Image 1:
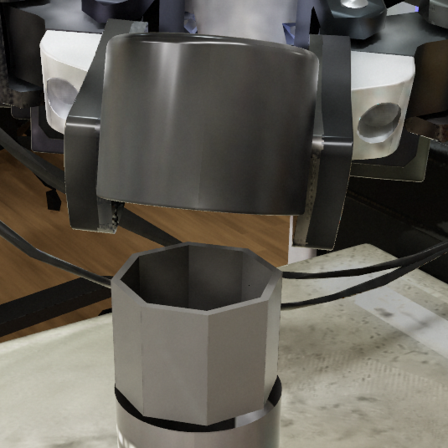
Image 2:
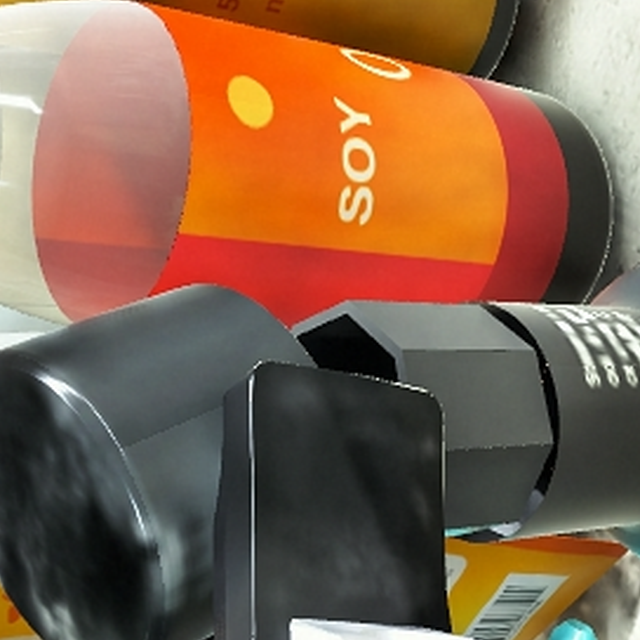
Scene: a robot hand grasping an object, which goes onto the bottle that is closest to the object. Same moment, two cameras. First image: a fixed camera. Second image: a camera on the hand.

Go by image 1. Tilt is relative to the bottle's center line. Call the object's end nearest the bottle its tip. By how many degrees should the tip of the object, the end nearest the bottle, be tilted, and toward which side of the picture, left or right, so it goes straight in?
4.9° to the right
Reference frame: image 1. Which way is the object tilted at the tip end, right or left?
Left
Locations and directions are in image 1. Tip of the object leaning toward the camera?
Yes
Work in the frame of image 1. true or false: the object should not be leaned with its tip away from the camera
false
